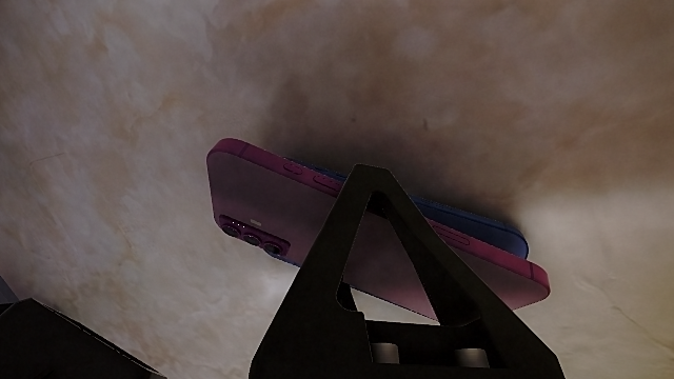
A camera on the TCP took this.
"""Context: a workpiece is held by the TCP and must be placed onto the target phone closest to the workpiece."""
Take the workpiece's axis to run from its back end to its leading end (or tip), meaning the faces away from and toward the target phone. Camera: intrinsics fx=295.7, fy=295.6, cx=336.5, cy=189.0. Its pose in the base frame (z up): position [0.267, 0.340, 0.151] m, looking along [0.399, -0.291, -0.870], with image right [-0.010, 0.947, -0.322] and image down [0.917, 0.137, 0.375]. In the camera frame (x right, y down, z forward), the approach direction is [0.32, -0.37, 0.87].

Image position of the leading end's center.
(361,241)
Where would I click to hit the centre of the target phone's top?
(371,246)
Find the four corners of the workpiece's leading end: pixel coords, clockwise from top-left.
(214,126), (563,274), (458,315), (222,218)
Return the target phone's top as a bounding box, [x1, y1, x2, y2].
[256, 153, 539, 339]
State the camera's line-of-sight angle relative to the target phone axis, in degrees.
36
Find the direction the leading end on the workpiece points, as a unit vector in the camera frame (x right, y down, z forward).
[0.29, -0.73, 0.62]
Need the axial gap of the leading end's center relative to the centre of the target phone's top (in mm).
24.7
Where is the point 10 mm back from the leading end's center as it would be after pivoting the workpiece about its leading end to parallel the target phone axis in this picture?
(356,252)
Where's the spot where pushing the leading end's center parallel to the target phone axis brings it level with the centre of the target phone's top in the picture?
(372,217)
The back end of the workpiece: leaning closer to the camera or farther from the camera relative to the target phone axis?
Farther
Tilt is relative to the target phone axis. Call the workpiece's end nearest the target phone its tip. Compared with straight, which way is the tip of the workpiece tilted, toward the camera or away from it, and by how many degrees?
Toward the camera, 24°
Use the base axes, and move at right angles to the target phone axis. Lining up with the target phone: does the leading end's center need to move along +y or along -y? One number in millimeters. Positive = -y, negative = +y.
-0.5
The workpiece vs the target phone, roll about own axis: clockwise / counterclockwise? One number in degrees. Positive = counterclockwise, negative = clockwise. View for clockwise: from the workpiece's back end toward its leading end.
-13
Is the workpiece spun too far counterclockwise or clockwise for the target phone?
Clockwise
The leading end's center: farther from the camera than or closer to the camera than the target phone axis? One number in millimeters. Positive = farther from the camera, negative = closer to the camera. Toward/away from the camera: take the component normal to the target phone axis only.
-18.2
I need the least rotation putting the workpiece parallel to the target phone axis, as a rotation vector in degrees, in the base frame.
[0, -25, 0]
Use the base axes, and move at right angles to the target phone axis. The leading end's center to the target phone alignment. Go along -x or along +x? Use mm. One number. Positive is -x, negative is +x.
-19.1
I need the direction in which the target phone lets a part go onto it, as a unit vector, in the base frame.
[0.00, 0.00, -1.00]
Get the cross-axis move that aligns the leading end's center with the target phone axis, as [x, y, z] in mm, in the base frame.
[19.1, 0.5, 0.0]
